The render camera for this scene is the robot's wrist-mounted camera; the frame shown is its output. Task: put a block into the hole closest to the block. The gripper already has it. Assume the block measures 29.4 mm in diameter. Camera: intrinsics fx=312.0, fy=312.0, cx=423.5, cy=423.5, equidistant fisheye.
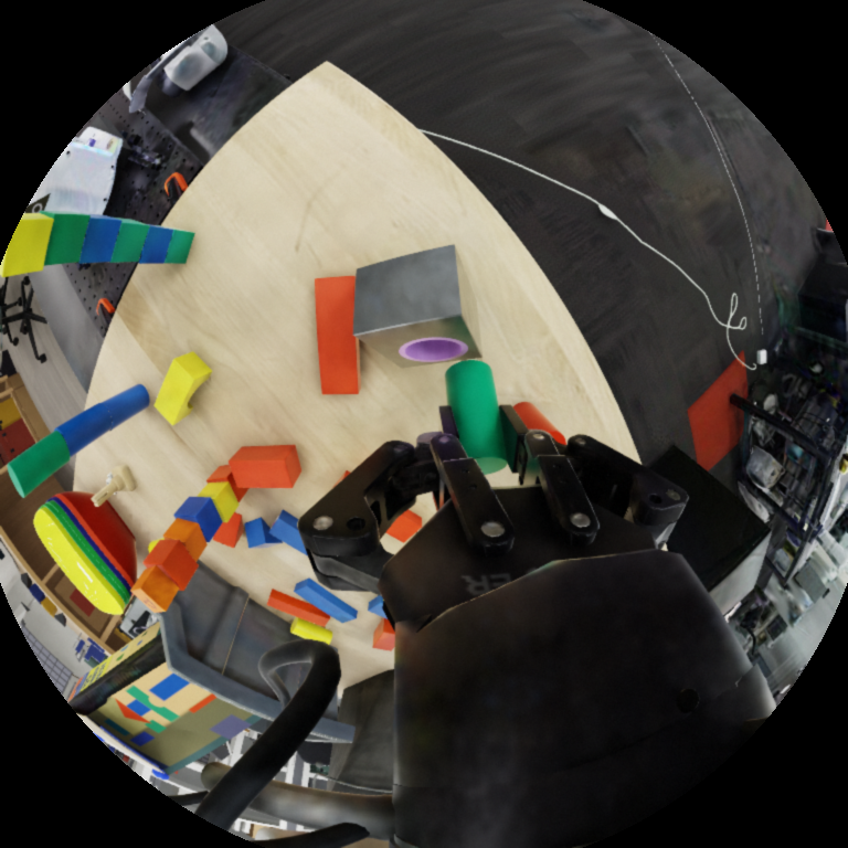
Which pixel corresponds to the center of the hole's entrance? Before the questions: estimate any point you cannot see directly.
(433, 350)

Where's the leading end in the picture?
(468, 374)

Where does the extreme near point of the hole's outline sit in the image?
(431, 339)

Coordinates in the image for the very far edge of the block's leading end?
(468, 388)

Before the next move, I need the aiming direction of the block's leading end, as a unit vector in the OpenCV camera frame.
[-0.03, -0.89, 0.46]

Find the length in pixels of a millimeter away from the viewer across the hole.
0.6

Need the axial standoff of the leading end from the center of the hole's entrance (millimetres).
9.4 mm

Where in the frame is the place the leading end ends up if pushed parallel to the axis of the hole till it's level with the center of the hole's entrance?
(467, 360)

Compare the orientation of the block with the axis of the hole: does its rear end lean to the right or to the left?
right

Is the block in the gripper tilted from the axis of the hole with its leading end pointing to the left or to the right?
left

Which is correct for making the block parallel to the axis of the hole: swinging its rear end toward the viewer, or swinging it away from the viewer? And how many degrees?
away, 20 degrees

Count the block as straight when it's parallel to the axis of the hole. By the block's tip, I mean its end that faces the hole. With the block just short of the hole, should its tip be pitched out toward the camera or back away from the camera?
Out toward the camera

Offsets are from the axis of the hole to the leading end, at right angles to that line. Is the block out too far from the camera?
Yes

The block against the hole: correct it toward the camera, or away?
toward the camera
